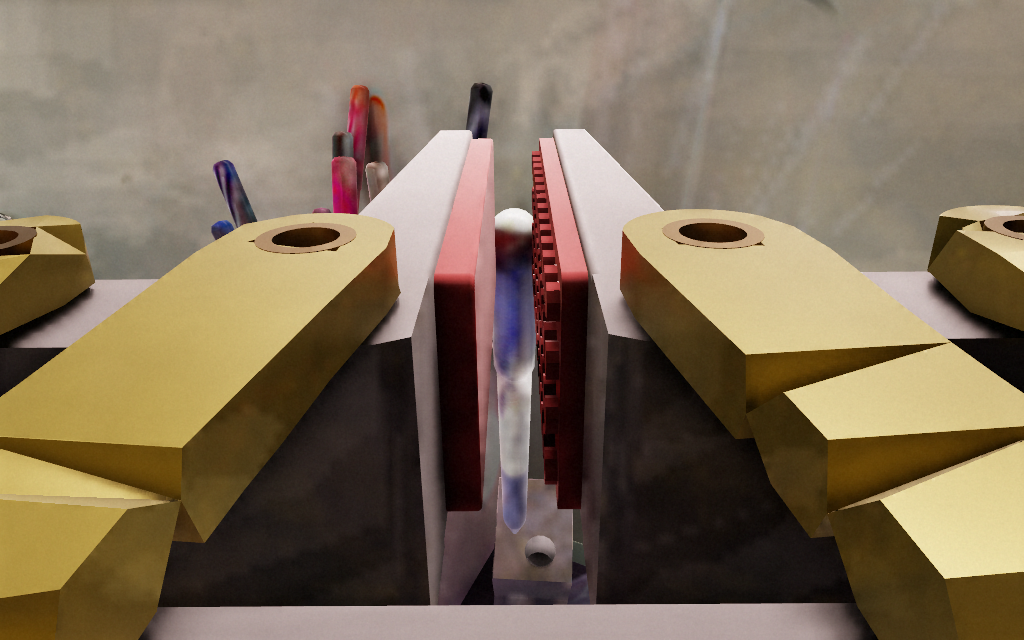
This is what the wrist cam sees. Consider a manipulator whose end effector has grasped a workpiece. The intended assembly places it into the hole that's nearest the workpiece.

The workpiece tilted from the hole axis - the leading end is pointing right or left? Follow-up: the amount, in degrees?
0°
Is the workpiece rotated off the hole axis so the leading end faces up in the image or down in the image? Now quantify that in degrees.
1° down
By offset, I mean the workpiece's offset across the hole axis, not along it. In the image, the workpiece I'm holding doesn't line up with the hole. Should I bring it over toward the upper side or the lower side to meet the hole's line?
lower
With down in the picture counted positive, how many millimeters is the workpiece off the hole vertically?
-1.7 mm
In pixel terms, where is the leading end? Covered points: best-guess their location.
(514, 531)
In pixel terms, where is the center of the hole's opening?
(540, 551)
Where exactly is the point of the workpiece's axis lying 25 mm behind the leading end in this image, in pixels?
(514, 505)
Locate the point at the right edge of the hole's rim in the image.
(555, 550)
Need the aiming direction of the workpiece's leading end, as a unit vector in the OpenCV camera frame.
[0.00, 0.54, 0.84]
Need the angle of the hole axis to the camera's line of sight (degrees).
14
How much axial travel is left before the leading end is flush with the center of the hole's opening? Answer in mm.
Unclear when looking along the axis: roughly 4 to 31 mm. A look from the side would help.
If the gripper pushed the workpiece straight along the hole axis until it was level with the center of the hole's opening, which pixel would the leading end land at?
(515, 545)
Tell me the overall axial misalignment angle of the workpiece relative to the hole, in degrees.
1
